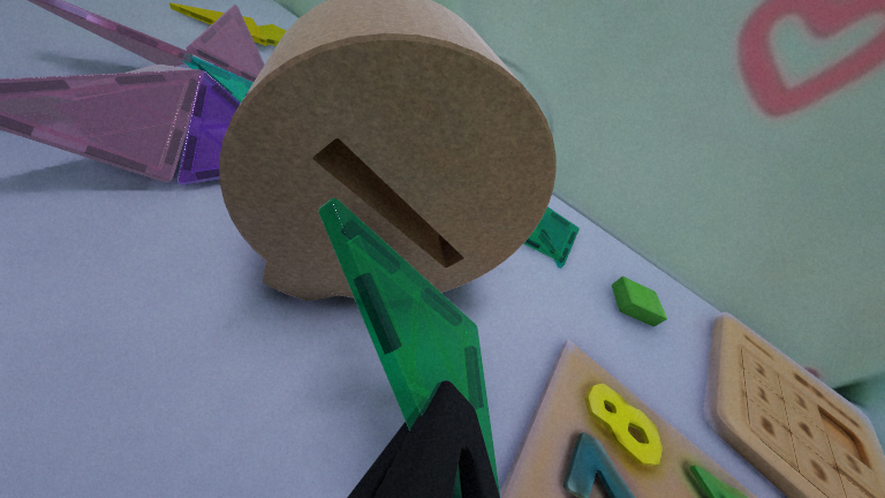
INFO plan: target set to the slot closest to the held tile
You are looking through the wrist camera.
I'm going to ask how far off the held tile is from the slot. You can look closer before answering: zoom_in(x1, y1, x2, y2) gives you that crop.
zoom_in(160, 40, 580, 460)
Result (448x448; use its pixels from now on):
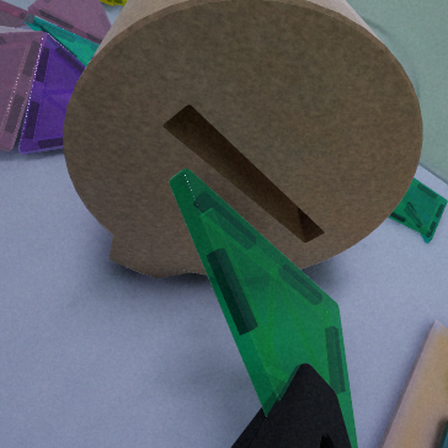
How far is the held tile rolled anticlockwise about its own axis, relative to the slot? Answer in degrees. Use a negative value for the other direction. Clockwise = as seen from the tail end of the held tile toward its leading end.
+2
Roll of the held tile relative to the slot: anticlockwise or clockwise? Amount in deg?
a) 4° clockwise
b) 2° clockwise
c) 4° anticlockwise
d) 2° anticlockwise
d
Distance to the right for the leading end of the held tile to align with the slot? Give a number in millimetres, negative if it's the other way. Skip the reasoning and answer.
-0.4
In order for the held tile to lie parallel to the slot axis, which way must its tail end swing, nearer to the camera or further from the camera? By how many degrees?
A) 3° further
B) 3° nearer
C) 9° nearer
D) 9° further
D
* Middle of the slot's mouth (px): (261, 191)
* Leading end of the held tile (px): (271, 252)
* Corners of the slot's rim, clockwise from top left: (161, 125), (189, 103), (325, 232), (305, 243)
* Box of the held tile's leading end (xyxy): [172, 166, 338, 308]
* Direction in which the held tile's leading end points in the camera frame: [-0.03, -0.66, 0.75]
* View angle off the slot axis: 43°
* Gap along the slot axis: 27.5 mm
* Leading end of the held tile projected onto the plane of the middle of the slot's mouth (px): (262, 190)
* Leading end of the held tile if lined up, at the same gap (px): (270, 253)
